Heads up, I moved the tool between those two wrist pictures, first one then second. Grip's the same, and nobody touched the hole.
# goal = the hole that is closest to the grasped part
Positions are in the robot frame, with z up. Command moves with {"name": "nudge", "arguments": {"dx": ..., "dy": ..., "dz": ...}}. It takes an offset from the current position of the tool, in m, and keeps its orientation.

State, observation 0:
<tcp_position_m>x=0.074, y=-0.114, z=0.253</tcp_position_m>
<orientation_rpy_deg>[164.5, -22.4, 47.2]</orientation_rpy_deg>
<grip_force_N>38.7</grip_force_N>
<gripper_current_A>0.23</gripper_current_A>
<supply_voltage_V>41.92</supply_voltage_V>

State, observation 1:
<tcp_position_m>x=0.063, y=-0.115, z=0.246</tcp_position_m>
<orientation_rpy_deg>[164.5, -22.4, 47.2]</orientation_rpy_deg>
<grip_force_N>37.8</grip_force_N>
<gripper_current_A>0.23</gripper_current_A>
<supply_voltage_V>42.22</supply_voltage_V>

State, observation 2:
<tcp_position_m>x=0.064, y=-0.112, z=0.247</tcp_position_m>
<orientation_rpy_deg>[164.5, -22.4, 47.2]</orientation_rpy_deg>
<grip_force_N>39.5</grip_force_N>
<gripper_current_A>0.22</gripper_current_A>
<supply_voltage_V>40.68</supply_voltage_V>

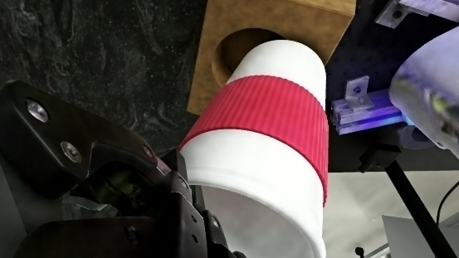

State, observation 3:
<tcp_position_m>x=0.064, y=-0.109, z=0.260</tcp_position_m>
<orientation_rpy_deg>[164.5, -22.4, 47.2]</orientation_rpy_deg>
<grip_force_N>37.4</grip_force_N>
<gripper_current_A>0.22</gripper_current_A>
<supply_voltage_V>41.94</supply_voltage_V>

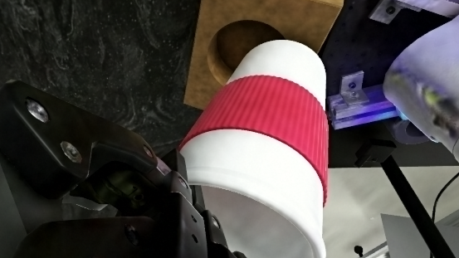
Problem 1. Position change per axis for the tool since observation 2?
x=0.000, y=0.003, z=0.013
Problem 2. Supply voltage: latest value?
41.94 V
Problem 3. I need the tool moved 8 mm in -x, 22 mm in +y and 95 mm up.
{"name": "nudge", "arguments": {"dx": -0.008, "dy": 0.022, "dz": 0.095}}
